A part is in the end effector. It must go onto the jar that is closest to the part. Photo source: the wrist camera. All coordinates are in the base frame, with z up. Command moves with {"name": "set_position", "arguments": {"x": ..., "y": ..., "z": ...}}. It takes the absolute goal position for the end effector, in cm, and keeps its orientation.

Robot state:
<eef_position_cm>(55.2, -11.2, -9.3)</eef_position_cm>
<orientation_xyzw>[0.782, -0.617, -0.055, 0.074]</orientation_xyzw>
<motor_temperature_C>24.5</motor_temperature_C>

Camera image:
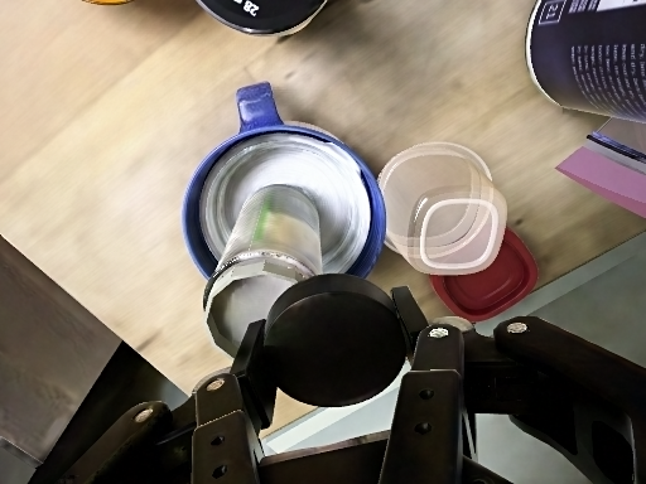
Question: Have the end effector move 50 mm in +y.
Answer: {"name": "set_position", "arguments": {"x": 55.2, "y": -6.2, "z": -9.3}}

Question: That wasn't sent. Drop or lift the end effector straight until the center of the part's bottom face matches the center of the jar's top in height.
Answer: {"name": "set_position", "arguments": {"x": 55.2, "y": -11.2, "z": -9.6}}

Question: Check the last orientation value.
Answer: [0.782, -0.617, -0.055, 0.074]
